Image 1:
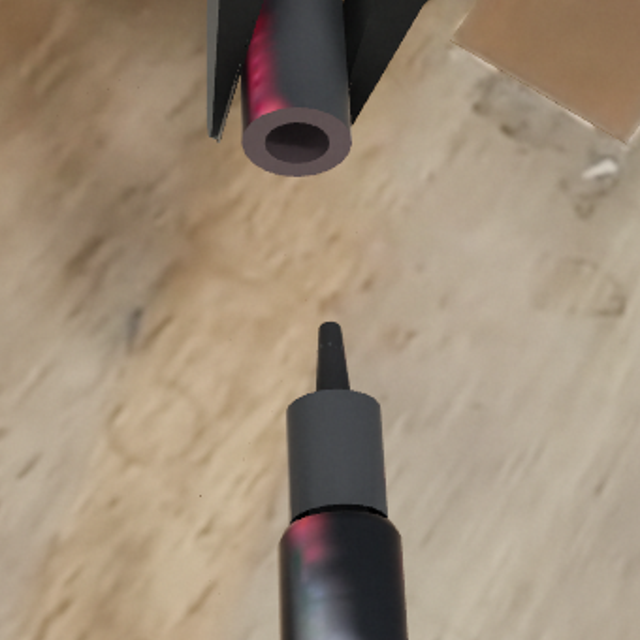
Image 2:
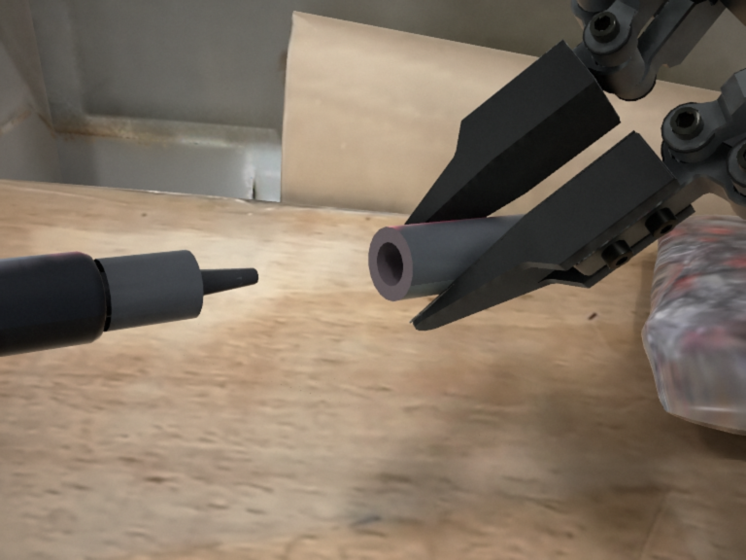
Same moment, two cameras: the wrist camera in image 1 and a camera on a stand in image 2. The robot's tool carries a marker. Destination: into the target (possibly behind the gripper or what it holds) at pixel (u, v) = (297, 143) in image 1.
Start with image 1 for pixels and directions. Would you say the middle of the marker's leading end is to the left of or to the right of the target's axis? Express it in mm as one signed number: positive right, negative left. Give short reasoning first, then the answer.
Leading end at (329, 326), target at (297, 143)
Gap along the axis ≈ 32.6 mm
Pushed straight in, it lands at (318, 127)
Its miss has a component of 22.4 px right
Scale that way ≈ 7.22 px/mm
Offset = 22.4 / 7.22 = 3.1 mm
=> 3.1
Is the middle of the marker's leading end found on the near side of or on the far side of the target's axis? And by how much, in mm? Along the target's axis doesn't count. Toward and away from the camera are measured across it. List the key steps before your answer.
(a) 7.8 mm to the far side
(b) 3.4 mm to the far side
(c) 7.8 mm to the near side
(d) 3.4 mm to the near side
Image 1: leading end at (329, 326), target at (297, 143)
Image 2: leading end at (255, 275), target at (389, 264)
Let g be the gap along the axis, d the offset away from image 1's camera, and s the offset to the right in image 1
s ≈ 3.1 mm
In image 1 it looks 23.1 mm out along the axis: 0.78 g + 0.63 d - 0.01 s = 23.1
In image 2 it looks -0.9 mm across the axis (down is positive): 0.81 d + 0.59 s = -0.9
Solving: g = 32.4 mm, d = -3.4 mm
=> d
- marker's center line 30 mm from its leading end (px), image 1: (339, 544)
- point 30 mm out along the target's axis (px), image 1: (305, 323)
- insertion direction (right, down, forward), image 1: [-0.11, -0.86, 0.49]
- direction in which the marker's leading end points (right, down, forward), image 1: [-0.11, -0.87, 0.48]
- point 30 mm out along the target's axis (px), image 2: (258, 280)
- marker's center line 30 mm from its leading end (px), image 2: (83, 297)
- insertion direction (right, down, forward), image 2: [0.82, -0.11, 0.57]
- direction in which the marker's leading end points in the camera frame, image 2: [0.82, -0.12, 0.56]
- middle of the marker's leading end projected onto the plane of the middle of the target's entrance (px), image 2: (402, 258)
